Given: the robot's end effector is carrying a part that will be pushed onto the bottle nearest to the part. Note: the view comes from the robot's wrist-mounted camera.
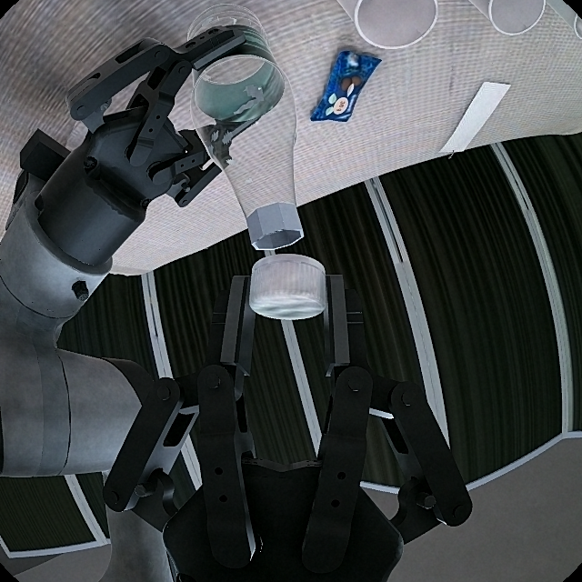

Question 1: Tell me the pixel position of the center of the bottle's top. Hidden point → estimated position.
[278, 240]
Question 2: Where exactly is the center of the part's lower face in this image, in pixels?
[288, 272]
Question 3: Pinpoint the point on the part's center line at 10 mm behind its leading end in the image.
[288, 293]
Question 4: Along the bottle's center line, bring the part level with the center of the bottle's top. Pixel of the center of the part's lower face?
[278, 234]
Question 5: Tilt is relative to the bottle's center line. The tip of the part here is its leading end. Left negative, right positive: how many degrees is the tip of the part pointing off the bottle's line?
14°
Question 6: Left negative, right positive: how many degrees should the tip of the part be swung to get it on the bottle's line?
-14°
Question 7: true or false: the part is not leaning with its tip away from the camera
false
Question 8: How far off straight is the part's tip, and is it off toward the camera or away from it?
15°, away from the camera
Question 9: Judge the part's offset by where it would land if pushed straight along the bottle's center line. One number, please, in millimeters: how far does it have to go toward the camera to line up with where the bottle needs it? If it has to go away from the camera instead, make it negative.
-7.8 mm
